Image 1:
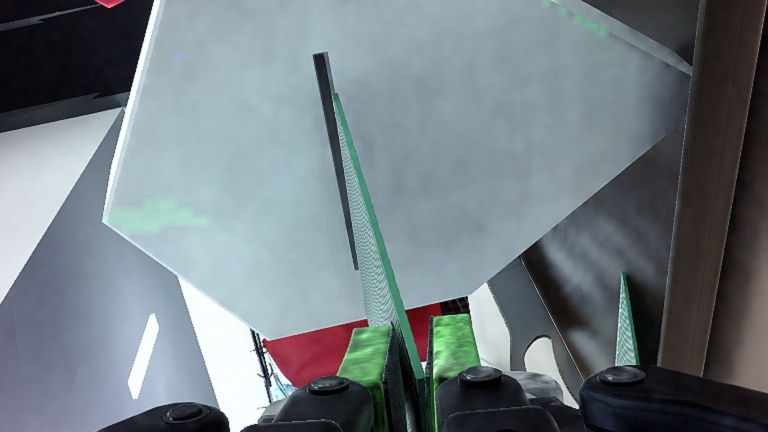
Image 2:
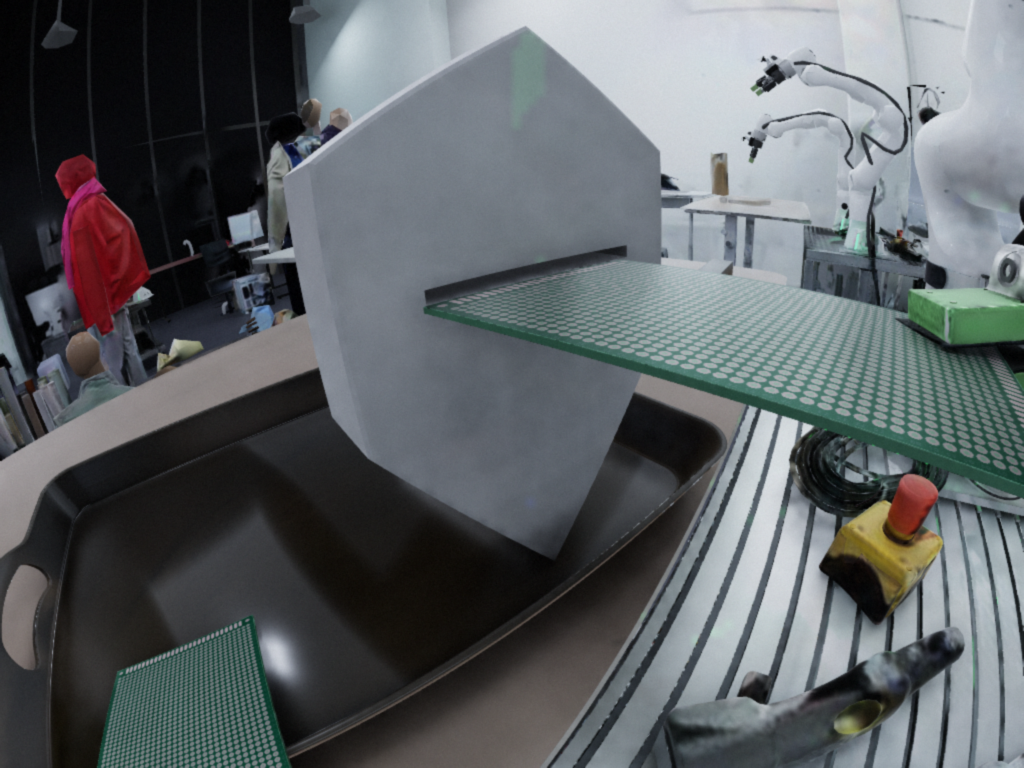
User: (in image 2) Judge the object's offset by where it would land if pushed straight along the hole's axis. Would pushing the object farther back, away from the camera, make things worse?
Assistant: No
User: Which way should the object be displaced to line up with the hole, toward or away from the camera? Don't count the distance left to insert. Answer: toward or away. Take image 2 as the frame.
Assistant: away
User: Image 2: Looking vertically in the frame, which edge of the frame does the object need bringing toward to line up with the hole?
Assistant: The top edge
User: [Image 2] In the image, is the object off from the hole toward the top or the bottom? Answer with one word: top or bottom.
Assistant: bottom
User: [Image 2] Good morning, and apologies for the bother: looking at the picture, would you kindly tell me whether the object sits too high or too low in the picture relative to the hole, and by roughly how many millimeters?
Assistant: Too low, by 3.1 mm
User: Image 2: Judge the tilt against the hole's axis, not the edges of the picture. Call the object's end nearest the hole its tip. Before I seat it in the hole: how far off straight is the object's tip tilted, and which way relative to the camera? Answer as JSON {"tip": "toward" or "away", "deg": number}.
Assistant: {"tip": "toward", "deg": 5}
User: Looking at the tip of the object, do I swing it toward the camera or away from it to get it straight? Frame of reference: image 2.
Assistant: Away
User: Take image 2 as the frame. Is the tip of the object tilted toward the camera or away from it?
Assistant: toward
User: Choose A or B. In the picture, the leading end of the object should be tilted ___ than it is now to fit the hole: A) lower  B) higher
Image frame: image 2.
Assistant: B
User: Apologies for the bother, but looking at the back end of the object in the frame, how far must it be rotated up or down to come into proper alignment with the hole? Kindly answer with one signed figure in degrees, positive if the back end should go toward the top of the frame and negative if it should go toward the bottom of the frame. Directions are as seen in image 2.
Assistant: -2°
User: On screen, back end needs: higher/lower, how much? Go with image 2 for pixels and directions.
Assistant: Lower, 2°
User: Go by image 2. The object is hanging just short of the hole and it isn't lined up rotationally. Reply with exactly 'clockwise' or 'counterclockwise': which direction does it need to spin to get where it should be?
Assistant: counterclockwise
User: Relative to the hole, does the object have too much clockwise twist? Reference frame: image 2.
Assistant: Yes.
